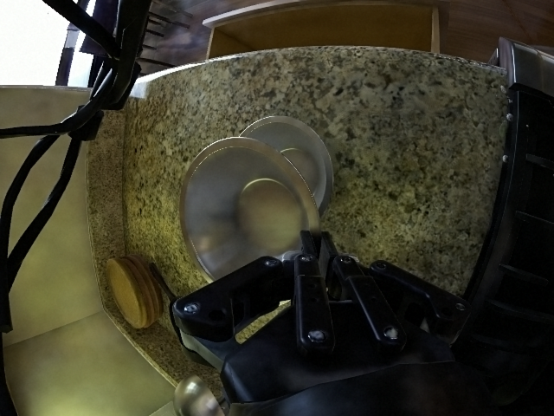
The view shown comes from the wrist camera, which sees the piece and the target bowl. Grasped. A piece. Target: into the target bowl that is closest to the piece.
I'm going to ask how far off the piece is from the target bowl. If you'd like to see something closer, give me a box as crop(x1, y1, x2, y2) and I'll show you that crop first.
crop(150, 0, 450, 300)
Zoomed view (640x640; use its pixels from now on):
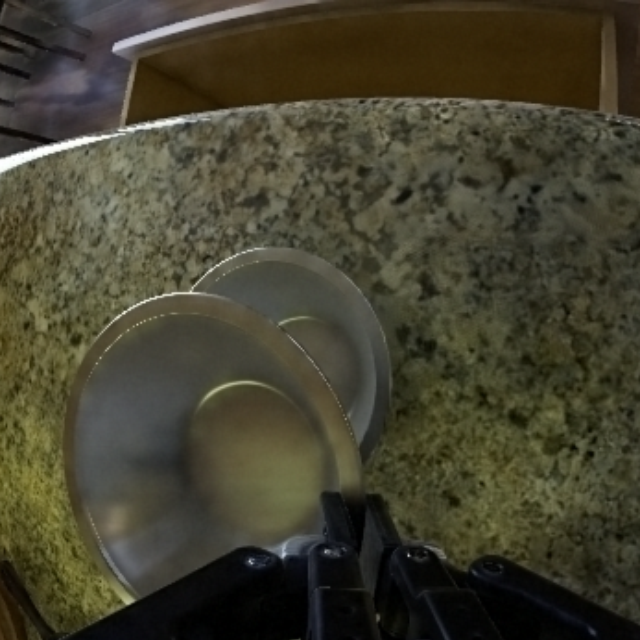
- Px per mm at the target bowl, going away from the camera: 1.6
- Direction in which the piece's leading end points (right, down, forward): [0.50, -0.17, 0.85]
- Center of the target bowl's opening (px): [262, 379]
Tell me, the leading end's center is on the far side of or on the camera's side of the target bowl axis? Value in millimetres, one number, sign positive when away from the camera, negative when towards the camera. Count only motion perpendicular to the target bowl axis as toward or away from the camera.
-15.5
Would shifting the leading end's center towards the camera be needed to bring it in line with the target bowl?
No
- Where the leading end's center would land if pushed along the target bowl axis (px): [301, 446]
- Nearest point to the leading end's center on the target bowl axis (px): [208, 384]
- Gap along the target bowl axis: 46.5 mm
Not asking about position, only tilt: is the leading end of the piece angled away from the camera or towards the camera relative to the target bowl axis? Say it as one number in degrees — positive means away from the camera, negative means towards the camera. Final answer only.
0
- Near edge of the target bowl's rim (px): [374, 354]
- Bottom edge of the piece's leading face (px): [269, 543]
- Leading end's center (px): [251, 461]
